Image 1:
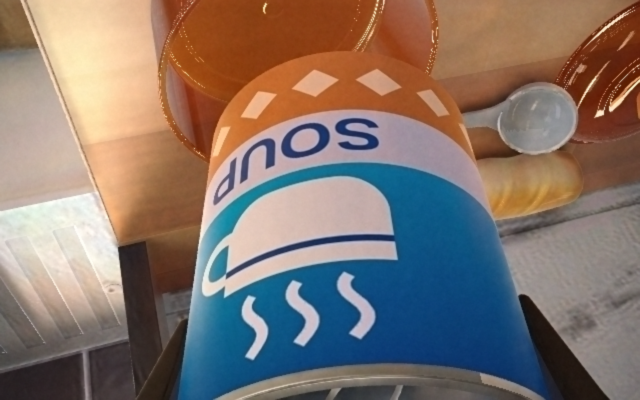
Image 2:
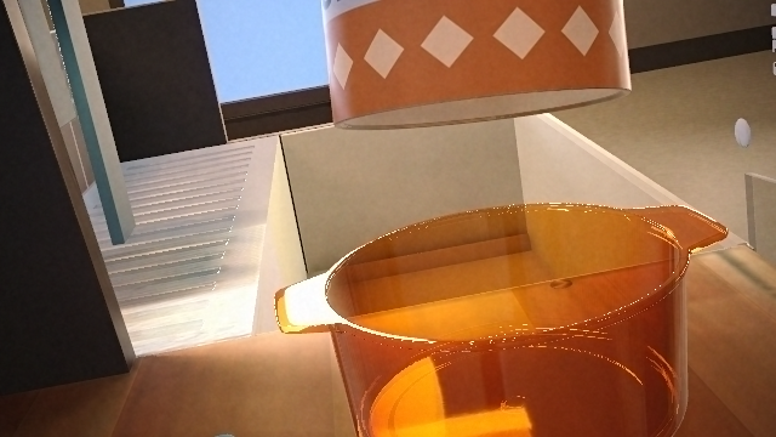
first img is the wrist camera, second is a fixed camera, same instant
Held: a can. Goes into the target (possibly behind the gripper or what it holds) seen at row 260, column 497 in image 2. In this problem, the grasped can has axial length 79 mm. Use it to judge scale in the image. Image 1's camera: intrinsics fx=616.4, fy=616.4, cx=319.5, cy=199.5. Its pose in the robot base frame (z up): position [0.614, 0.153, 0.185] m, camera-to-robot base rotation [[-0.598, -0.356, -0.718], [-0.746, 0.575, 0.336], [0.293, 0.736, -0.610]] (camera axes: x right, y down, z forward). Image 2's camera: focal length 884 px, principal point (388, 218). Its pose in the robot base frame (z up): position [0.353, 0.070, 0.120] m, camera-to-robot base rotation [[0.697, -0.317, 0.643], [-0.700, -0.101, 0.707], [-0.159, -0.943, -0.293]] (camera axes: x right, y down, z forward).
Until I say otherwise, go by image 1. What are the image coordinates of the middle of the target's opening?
(305, 78)

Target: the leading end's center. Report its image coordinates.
(339, 159)

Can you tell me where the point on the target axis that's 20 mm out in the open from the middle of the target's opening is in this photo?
(325, 123)

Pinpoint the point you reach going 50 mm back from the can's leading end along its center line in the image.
(353, 326)

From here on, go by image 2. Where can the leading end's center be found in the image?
(480, 112)

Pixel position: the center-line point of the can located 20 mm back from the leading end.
(470, 21)

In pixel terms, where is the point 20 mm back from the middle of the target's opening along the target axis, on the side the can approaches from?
(486, 178)

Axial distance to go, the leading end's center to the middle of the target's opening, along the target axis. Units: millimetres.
34.9 mm

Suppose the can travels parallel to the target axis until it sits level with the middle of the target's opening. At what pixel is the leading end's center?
(499, 258)

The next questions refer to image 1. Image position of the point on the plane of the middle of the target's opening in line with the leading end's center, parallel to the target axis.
(302, 76)

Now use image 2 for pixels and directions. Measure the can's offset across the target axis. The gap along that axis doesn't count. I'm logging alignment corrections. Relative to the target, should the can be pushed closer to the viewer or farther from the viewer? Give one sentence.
It should be pushed closer to the viewer.

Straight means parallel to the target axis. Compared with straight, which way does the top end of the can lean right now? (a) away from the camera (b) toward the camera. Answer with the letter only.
a

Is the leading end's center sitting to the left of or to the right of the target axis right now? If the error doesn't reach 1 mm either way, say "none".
none

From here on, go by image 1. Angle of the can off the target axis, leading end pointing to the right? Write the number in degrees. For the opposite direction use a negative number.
+13

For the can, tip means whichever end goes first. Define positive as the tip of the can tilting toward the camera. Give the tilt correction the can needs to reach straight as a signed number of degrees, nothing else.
9
